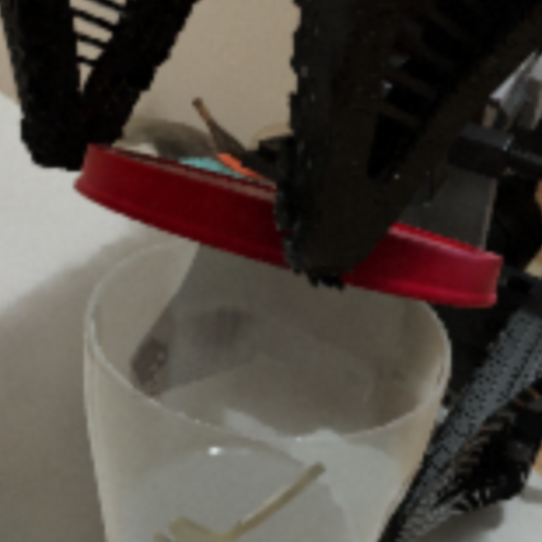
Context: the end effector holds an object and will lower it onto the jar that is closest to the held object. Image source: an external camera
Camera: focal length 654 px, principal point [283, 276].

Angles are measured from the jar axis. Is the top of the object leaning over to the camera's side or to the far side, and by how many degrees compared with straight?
To the far side, 20 degrees.

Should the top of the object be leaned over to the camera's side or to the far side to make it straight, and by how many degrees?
To the camera's side, 20 degrees.

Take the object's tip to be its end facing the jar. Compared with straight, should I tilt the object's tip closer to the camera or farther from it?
Farther from the camera.

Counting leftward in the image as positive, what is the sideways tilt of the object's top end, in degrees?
-7°

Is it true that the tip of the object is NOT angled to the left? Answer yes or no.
no
